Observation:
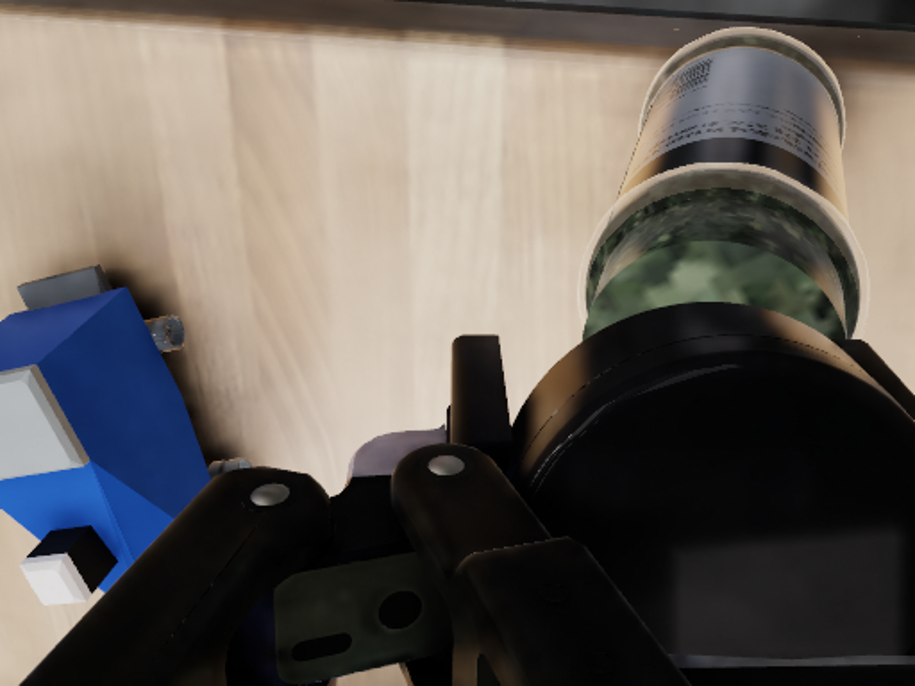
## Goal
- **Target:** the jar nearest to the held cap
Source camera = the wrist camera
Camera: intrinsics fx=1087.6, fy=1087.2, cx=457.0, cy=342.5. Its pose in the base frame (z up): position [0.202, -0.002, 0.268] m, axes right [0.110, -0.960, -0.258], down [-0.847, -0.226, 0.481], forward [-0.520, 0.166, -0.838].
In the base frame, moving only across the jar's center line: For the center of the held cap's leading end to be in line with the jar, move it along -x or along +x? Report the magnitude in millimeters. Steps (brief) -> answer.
Move right ≈ -0.3 mm, along [0.12, -0.99, 0.00]
Move to the far side ≈ 4.4 mm, along [-0.99, -0.12, 0.00]
x: -0.3 × 0.12 + 4.4 × -0.99 = -4.4 mm
Answer: 4.4 mm -x
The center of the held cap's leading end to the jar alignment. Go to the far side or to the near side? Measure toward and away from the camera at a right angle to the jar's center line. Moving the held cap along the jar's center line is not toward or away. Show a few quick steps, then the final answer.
Leading end at x=695, y=492, jar at x=710, y=360
Gap along the axis ≈ 41.0 mm
Pushed straight on, it lands at x=715, y=336
Its miss has a component of 24.3 px to the near side
Scale that way ≈ 5.53 px/mm
Offset = 24.3 / 5.53 = 4.4 mm
Answer: Far side
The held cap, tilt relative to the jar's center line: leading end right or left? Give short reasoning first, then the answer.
Leading end at x=695, y=492
10 mm back along its center line: x=712, y=529
If it were straight, that would be at x=689, y=542
The difference has a component of 21.7 px right
At about 8.8 px/mm, that's 21.7 / 8.8 = 2.5 mm
Its tail end leans asin(2.5 / 10) = 14° that way, so its leading end points left
Answer: Left
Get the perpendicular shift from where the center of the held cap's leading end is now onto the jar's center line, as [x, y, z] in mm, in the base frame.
[-4.4, -0.3, 0.0]
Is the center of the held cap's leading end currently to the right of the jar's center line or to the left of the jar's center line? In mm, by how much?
0.3 mm right
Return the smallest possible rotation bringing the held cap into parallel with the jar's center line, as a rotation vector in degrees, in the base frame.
[-13, -14, 0]
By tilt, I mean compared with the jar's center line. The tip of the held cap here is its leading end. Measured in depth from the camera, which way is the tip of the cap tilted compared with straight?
Away from the camera
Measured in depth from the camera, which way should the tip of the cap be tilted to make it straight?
Toward the camera
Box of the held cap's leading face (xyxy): [497, 300, 895, 663]
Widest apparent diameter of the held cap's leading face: 402 px
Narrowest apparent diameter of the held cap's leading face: 357 px
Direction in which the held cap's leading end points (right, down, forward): [0.01, -0.30, 0.95]
